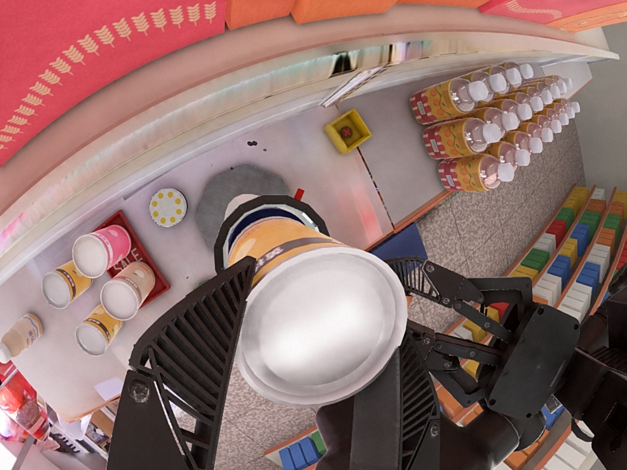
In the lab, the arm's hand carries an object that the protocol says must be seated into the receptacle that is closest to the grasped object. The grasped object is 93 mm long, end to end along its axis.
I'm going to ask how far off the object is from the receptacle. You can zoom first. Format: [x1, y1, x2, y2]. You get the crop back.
[150, 160, 350, 360]
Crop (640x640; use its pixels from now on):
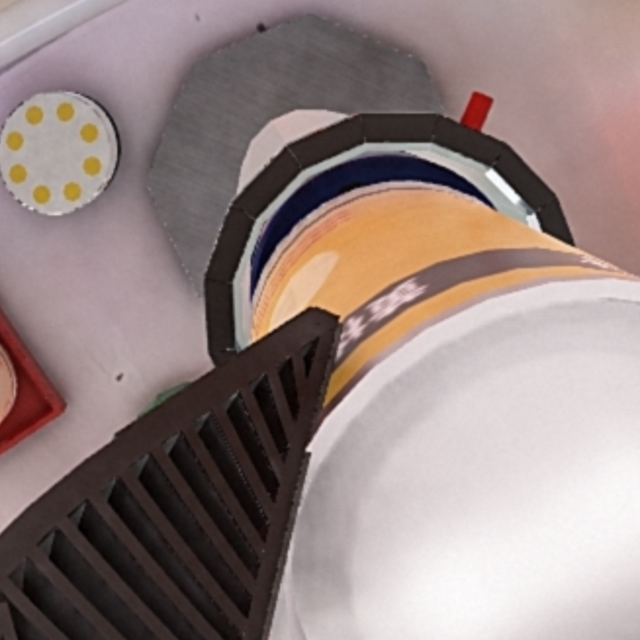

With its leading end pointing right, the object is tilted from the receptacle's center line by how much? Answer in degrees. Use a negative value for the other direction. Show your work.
Leading end at [403, 335]
50 mm back along its center line: [466, 426]
If it were straight, that would be at [462, 426]
The difference has a component of 4.1 px right
At about 6.76 px/mm, that's 4.1 / 6.76 = 0.6 mm
Its rear end leans asin(0.6 / 50) = 1° that way, so its leading end points left
Answer: -1

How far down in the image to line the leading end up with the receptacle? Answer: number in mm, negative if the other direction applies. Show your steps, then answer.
Leading end at [403, 335], receptacle at [400, 308]
Gap along the axis ≈ 3.5 mm
Pushed straight in, it lands at [400, 331]
Its miss has a component of 22.9 px down in the image
Scale that way ≈ 4.83 px/mm
Offset = 22.9 / 4.83 = 4.7 mm
Answer: -4.7

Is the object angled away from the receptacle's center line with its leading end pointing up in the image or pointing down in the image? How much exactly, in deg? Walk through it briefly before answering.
Leading end at [403, 335]
50 mm back along its center line: [466, 426]
If it were straight, that would be at [462, 426]
The difference has a component of 0.9 px down in the image
At about 6.39 px/mm, that's 0.9 / 6.39 = 0.1 mm
Its rear end leans asin(0.1 / 50) = 0° that way
Answer: 0 deg

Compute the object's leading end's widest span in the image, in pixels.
305 px

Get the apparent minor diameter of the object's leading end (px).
289 px

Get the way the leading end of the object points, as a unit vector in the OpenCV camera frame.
[-0.31, -0.16, 0.94]

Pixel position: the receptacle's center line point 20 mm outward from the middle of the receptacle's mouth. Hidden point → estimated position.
[419, 334]

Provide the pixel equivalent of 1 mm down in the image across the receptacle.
4.9
